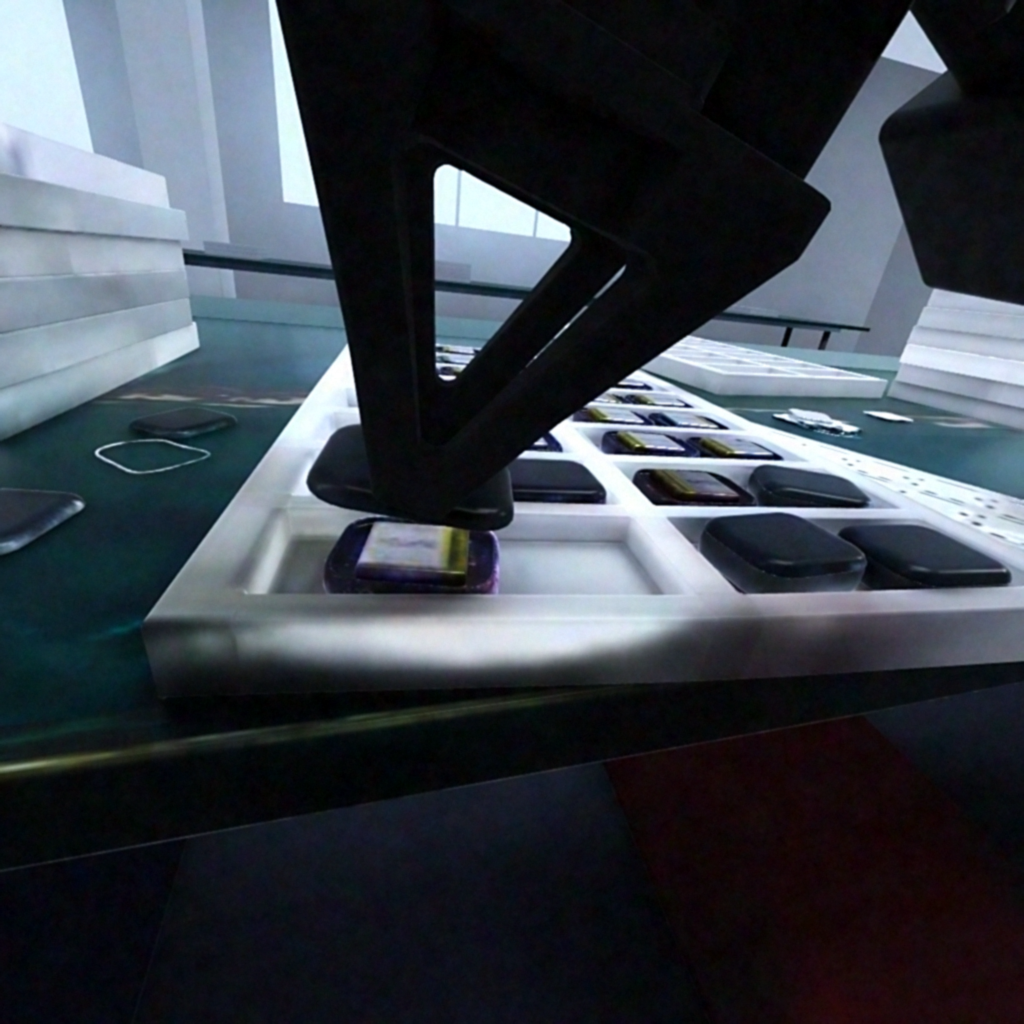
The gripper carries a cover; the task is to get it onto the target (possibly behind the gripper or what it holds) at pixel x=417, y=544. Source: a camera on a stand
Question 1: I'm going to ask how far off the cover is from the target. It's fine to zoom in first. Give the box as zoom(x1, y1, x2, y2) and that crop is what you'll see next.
zoom(220, 340, 550, 670)
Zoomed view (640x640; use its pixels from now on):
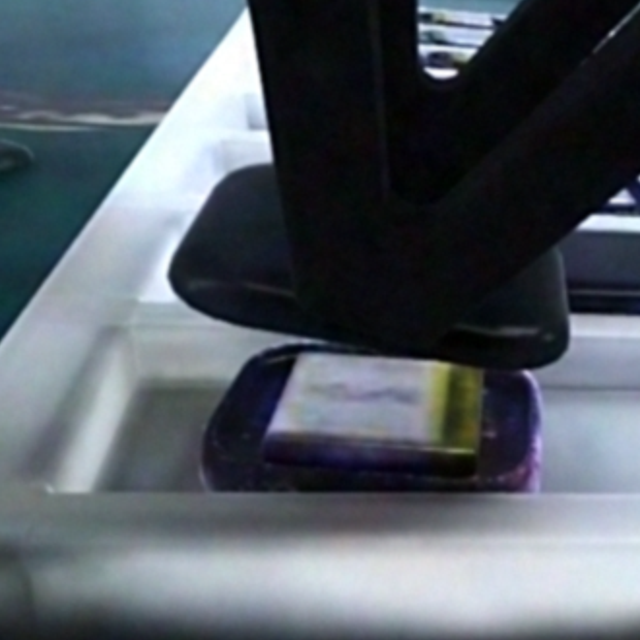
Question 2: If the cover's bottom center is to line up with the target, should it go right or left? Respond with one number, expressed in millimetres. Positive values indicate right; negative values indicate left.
0.2
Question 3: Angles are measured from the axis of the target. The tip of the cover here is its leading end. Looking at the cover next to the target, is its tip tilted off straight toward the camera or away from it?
Its tip is tilted off away from the camera.
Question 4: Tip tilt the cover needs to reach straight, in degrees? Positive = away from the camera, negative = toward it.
-6.8°
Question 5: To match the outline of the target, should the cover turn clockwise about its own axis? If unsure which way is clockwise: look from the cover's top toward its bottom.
Yes
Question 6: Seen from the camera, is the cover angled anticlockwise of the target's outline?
Yes
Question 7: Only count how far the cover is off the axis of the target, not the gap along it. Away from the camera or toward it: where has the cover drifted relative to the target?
Toward it
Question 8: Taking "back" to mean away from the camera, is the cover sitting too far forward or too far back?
too far forward
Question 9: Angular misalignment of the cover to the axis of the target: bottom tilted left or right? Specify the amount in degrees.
7.3 degrees left
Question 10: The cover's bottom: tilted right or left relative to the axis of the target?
Left
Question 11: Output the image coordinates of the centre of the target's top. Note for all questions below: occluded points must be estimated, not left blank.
(382,395)
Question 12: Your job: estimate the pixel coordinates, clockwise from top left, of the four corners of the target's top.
(298,347), (484,361), (479,451), (258,437)
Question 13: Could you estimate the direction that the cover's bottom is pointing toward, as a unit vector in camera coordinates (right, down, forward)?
[-0.25, 0.83, 0.50]
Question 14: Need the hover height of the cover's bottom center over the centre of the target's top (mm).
26.1
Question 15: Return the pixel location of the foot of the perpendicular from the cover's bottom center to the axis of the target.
(387,228)
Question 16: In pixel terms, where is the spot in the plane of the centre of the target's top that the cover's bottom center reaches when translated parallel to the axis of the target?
(379,443)
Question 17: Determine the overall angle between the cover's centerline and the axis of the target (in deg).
10.0
